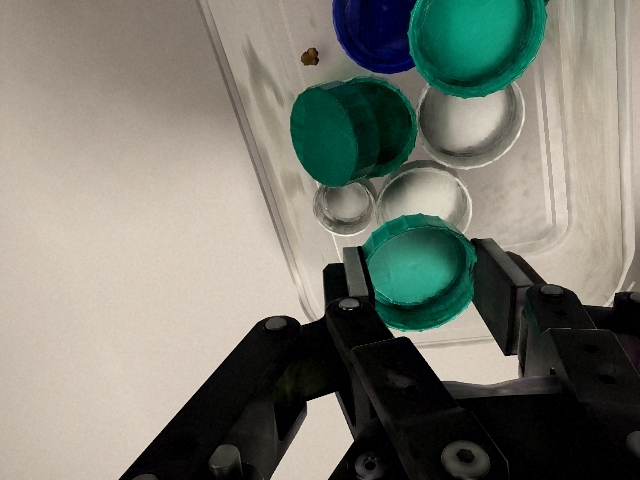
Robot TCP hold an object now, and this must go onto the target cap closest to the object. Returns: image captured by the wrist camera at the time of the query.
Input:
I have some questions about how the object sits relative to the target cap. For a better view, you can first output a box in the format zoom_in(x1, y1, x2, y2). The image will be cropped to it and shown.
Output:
zoom_in(310, 120, 530, 340)
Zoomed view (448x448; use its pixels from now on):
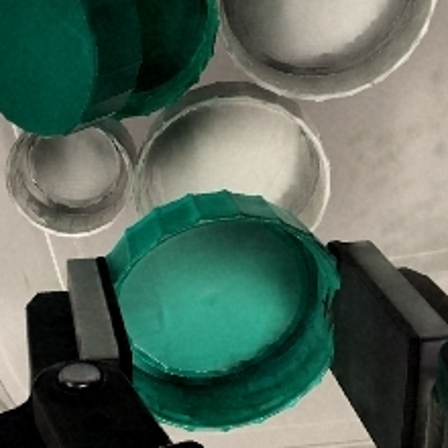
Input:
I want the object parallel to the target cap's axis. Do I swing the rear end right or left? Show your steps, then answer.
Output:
Leading end at [208, 293]
10 mm back along its center line: [220, 323]
If it were straight, that would be at [208, 323]
The difference has a component of 12.7 px right
At about 6.25 px/mm, that's 12.7 / 6.25 = 2.0 mm
Its rear end leans asin(2.0 / 10) = 12° that way, so its leading end points left
Final answer: left
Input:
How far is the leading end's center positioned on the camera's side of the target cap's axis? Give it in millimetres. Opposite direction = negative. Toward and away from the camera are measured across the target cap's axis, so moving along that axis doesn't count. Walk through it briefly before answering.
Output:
Leading end at [208, 293], target cap at [230, 188]
Gap along the axis ≈ 39.7 mm
Pushed straight on, it lands at [211, 197]
Its miss has a component of 8.9 px farther from the camera
Scale that way ≈ 4.42 px/mm
Offset = 8.9 / 4.42 = 2.0 mm
Final answer: -2.0
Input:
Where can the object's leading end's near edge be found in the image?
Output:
[209, 186]
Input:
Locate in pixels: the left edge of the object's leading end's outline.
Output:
[93, 302]
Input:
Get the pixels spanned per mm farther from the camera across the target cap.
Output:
4.4
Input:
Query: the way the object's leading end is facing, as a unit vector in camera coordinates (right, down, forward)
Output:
[-0.02, -0.45, 0.89]
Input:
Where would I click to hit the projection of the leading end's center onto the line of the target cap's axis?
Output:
[231, 283]
